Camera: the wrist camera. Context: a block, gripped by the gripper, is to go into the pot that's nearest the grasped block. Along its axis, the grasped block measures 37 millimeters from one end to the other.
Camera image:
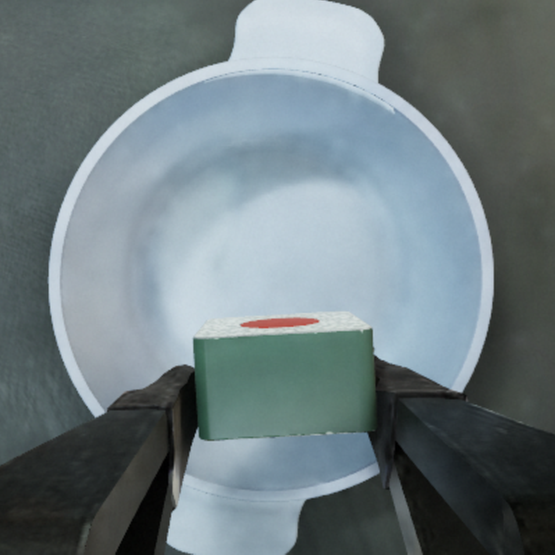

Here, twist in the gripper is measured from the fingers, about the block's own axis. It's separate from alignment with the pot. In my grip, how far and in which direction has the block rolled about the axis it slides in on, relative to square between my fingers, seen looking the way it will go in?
2° counterclockwise
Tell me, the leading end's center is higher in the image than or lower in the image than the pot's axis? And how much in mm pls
18.5 mm lower
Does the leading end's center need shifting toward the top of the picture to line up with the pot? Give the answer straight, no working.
yes
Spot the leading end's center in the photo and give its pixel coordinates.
[279, 354]
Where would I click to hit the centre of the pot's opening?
[270, 282]
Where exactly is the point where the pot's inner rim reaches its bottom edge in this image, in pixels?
[269, 491]
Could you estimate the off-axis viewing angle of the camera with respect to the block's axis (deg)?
10
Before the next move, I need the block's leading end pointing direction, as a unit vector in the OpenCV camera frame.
[0.01, -0.04, 1.00]
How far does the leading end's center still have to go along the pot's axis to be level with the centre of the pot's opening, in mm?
Unclear from nearly end-on: roughly 0 to 15 mm. A side view would help.
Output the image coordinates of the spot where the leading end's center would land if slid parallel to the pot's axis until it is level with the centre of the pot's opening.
[279, 350]
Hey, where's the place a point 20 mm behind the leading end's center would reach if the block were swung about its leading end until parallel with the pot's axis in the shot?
[283, 369]
